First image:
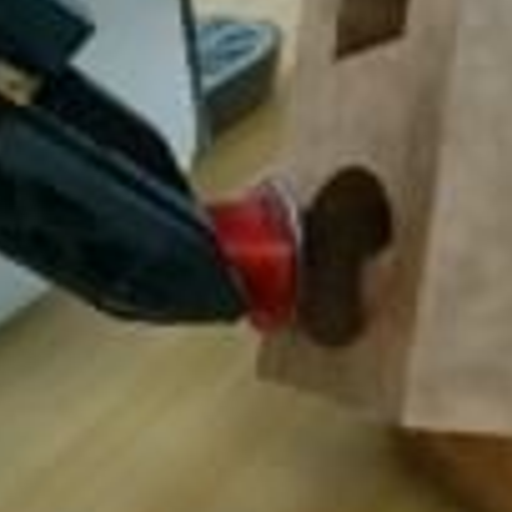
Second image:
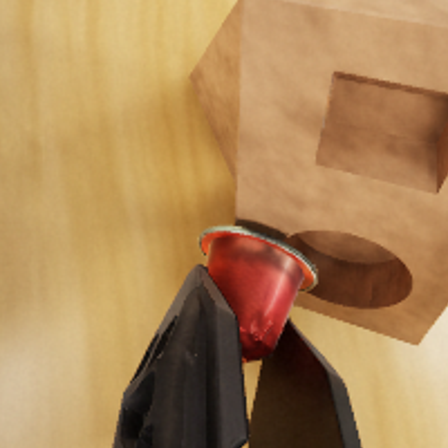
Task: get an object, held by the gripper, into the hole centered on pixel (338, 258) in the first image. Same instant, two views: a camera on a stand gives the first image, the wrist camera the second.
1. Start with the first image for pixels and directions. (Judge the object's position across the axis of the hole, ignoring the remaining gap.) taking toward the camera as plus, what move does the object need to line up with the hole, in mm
+24.5 mm

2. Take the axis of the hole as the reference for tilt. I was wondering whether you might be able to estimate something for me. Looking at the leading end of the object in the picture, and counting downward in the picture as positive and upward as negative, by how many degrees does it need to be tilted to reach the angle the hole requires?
+6.9°

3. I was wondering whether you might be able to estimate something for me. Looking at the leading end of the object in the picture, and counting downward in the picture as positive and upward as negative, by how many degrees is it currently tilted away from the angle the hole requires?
-6.9°
